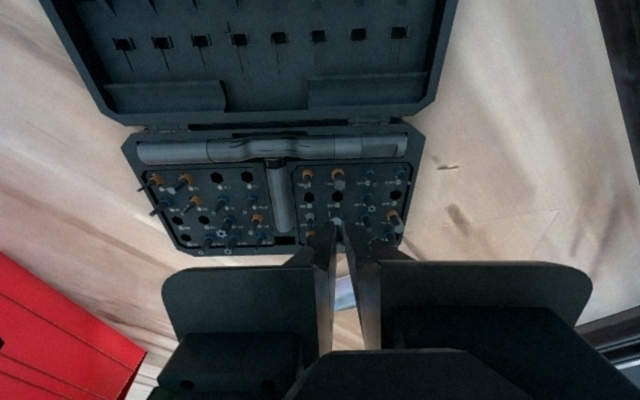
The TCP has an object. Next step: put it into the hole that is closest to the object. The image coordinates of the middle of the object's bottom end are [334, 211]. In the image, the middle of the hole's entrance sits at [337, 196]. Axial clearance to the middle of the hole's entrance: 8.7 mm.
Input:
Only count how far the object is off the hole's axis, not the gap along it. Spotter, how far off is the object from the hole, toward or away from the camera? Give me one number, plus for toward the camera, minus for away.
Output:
-4.6 mm
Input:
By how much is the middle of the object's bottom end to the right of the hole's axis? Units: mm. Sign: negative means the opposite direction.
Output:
-3.0
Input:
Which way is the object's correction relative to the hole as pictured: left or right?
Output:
Right
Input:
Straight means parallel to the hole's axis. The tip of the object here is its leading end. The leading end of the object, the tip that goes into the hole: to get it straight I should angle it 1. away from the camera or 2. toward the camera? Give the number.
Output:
1
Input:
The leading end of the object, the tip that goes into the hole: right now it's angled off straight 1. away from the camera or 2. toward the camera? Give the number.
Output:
2
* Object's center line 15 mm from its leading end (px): [336, 228]
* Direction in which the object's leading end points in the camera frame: [-0.02, -0.57, 0.82]
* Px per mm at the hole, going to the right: 1.6
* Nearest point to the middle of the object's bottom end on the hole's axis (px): [338, 204]
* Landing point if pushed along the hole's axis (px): [333, 203]
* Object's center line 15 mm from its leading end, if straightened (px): [336, 226]
